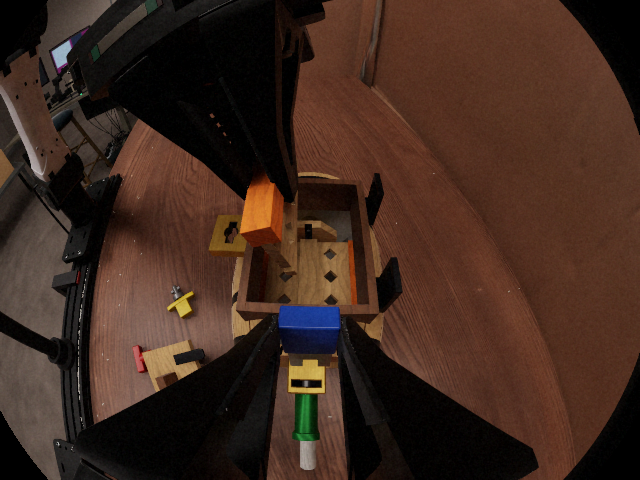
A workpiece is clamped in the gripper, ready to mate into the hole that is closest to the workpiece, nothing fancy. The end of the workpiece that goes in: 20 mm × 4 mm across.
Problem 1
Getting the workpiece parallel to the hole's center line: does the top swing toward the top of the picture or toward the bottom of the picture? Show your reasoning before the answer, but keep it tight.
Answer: Bottom at [310, 364]
50 mm back along its center line: [309, 317]
If it were straight, that would be at [312, 352]
The difference has a component of 35.5 px toward the top of the picture
At about 2.8 px/mm, that's 35.5 / 2.8 = 12.7 mm
Its top leans asin(12.7 / 50) = 15° that way, so its bottom points toward the bottom of the picture
So: down
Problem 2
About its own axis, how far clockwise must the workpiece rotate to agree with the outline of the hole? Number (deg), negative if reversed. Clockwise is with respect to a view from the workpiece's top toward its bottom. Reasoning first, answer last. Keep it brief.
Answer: Across its bottom, its midline runs from [292, 364] to [328, 364]
Matched to the hole, that would run from [292, 364] to [328, 364]
So it's rolled about 0°
So: 0
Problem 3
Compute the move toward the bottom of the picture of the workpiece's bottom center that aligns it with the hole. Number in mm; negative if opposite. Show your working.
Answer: Bottom at [310, 364], hole at [306, 383]
Gap along the axis ≈ 53.9 mm
Pushed straight in, it lands at [309, 370]
Its miss has a component of 12.8 px toward the top of the picture
Scale that way ≈ 1.32 px/mm
Offset = 12.8 / 1.32 = 9.7 mm
So: +9.7
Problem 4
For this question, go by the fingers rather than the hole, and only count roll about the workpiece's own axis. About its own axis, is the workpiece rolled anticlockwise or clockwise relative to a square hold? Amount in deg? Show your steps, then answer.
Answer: Across its bottom, its midline runs from [292, 364] to [328, 364]
Square in the fingers, that would run from [292, 364] to [328, 365]
So it's rolled about 1° anticlockwise
So: 1° anticlockwise
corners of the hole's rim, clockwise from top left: [291, 379], [321, 380], [321, 387], [291, 386]
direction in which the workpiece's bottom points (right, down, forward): [-0.03, 0.74, 0.67]
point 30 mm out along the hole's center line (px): [306, 383]
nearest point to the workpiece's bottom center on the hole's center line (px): [306, 382]
